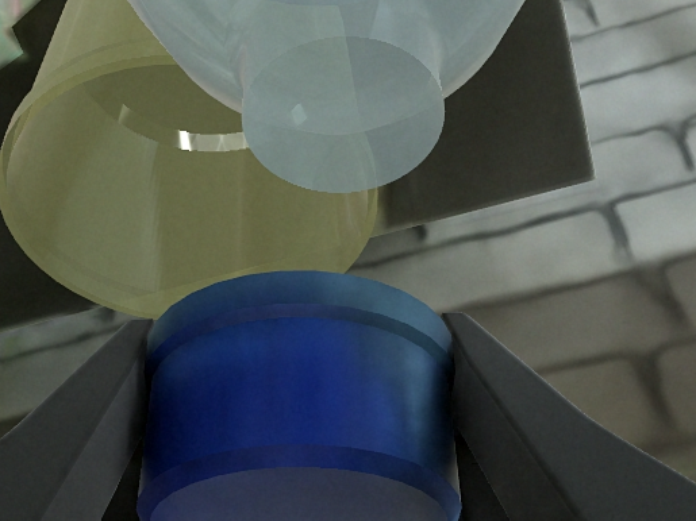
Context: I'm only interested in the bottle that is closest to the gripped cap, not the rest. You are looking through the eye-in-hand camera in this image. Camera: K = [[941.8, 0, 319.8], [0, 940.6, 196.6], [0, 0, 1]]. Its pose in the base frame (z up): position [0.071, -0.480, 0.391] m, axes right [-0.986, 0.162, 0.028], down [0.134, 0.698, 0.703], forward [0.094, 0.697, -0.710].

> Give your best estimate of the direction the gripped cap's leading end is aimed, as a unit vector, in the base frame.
[-0.04, -0.09, -1.00]

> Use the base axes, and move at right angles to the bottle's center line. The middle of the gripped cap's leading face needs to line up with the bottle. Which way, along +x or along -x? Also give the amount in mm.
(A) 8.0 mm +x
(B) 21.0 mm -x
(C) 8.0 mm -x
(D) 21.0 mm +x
C

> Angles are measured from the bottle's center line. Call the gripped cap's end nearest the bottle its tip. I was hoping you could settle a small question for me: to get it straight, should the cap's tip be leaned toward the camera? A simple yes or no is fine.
No

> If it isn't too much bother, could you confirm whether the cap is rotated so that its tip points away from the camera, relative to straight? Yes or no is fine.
No

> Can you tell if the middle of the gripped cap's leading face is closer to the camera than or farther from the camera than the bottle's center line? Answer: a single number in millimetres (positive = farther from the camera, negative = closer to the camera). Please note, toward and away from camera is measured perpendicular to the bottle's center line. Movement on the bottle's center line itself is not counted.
12.3

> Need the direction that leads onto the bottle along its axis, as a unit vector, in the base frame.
[0.00, 0.00, -1.00]

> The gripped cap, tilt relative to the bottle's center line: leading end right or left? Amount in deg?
1.3° right
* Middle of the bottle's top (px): [343, 120]
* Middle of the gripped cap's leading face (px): [300, 358]
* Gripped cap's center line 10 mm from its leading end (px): [299, 438]
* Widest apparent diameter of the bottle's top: 204 px
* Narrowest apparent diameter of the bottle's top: 154 px
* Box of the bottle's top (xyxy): [240, 36, 444, 192]
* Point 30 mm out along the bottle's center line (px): [356, 304]
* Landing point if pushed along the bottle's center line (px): [297, 191]
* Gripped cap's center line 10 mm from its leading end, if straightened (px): [301, 434]
